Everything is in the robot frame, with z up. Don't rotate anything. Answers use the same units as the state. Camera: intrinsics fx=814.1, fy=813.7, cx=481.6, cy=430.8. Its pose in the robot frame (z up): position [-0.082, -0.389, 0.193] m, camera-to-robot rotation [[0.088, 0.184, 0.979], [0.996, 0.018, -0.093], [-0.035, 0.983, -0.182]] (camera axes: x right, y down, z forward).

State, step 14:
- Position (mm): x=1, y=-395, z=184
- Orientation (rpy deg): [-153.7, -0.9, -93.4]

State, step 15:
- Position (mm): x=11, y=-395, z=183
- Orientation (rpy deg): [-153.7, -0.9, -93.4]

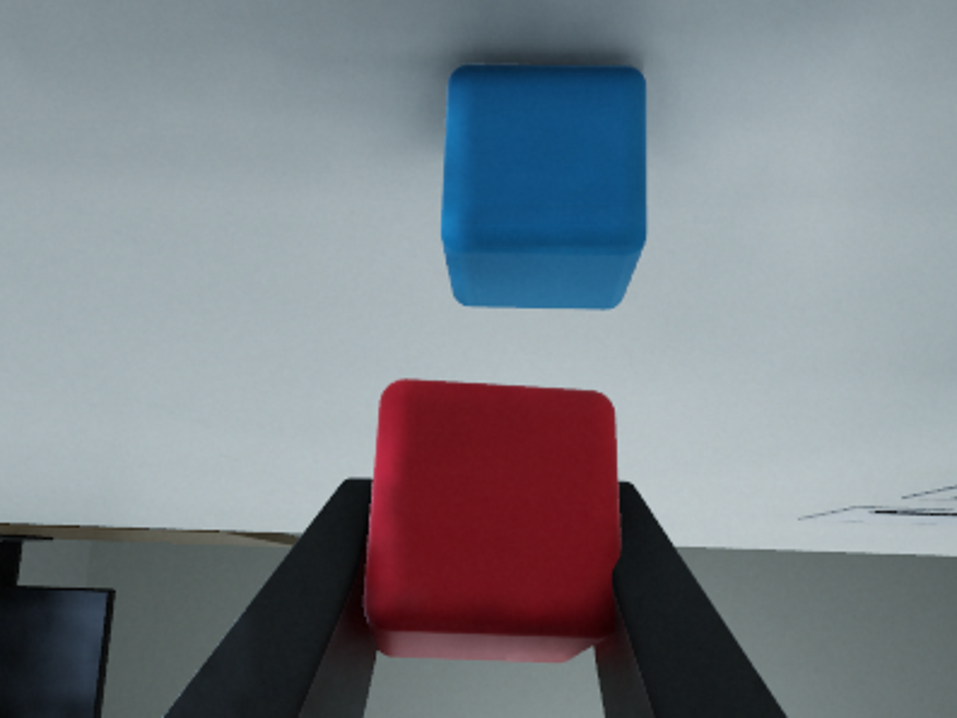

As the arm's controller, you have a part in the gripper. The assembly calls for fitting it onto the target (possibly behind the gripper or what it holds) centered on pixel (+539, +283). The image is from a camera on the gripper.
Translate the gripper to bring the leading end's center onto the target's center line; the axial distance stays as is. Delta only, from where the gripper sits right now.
x=14, y=5, z=0

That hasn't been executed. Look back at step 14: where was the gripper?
x=1, y=-395, z=184

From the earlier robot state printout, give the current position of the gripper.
x=11, y=-395, z=183

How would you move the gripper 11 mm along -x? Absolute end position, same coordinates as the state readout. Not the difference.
x=0, y=-395, z=183
